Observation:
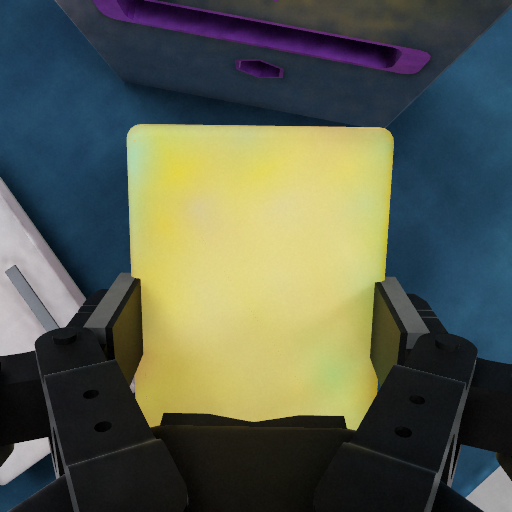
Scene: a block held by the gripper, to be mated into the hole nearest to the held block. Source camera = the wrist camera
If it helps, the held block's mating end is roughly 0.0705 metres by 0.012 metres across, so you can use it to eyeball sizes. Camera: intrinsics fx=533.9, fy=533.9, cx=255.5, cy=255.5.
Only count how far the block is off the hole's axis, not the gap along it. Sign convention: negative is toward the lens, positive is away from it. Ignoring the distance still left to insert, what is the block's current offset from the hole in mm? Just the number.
3.5
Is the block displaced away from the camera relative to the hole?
Yes
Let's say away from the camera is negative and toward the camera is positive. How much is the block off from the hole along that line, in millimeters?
-3.5 mm
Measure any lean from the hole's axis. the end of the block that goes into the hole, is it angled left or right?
left
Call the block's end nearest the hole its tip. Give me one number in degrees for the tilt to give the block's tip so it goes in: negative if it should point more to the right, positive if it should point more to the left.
-10°
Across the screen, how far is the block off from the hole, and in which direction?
5.0 mm to the right
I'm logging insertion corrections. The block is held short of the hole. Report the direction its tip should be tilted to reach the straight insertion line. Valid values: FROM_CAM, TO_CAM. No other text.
FROM_CAM
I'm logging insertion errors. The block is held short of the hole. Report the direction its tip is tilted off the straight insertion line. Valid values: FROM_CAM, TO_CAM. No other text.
TO_CAM
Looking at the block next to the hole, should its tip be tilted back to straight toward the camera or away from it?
Its tip should be tilted back away from the camera.
